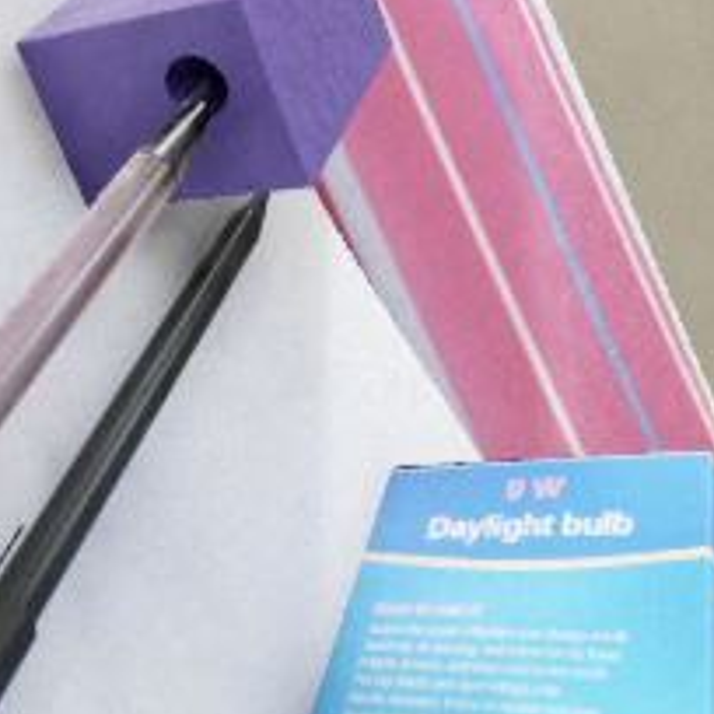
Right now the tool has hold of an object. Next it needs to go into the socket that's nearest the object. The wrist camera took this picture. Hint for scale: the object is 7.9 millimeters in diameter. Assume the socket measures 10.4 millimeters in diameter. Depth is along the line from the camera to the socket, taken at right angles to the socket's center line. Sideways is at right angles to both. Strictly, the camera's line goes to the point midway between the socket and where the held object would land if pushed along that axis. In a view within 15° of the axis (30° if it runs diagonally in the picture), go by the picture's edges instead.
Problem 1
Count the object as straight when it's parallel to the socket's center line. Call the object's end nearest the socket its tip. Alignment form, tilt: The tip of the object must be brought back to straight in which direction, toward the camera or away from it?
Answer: The tip must be brought back 4° away from the camera.

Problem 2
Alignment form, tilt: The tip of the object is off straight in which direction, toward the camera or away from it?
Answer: The tip is off straight by 4° toward the camera.

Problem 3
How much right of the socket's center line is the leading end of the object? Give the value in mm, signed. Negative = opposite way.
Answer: 2.7
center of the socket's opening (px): (196, 86)
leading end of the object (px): (202, 108)
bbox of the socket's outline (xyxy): [165, 56, 228, 117]
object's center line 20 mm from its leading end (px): (141, 187)
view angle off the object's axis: 43°
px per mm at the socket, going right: 6.6

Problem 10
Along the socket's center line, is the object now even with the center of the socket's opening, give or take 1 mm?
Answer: yes
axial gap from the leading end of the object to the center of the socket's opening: 0.8 mm
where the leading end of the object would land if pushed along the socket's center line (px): (204, 105)
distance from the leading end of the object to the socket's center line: 3.3 mm
